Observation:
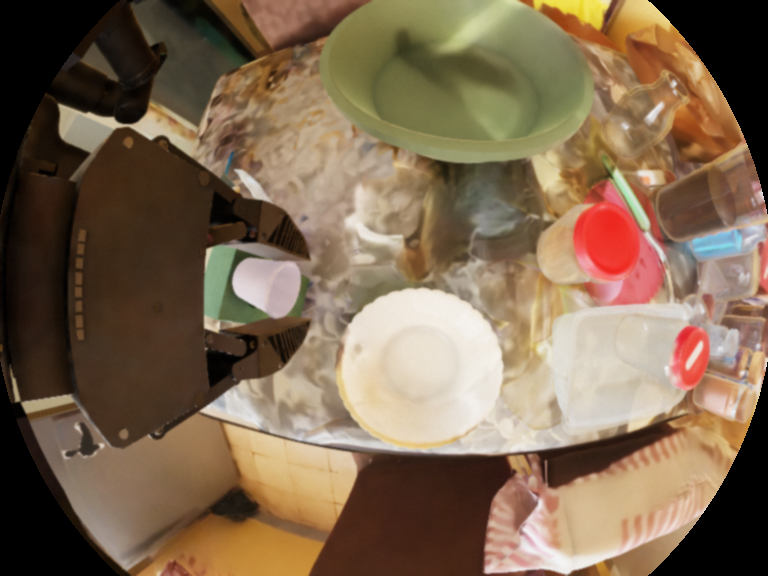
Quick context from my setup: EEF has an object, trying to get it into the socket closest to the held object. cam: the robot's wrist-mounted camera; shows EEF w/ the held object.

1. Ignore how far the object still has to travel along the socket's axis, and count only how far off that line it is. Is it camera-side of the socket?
Yes.
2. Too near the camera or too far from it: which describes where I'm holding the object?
Too near the camera.
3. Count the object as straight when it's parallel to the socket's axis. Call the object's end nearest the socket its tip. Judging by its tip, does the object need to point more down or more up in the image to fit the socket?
down
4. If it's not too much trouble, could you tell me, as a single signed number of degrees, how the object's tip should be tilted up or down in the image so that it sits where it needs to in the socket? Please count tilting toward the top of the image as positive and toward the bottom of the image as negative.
-5°
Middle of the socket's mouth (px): (258, 286)
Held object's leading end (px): (245, 277)
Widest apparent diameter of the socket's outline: 45 px
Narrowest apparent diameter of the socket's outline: 26 px
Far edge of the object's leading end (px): (256, 280)
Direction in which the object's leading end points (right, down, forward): [-0.95, -0.26, 0.19]
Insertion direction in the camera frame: [-0.97, -0.18, 0.19]
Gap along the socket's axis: 5 mm
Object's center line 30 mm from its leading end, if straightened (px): (277, 284)
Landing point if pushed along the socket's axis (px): (240, 276)
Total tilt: 5°
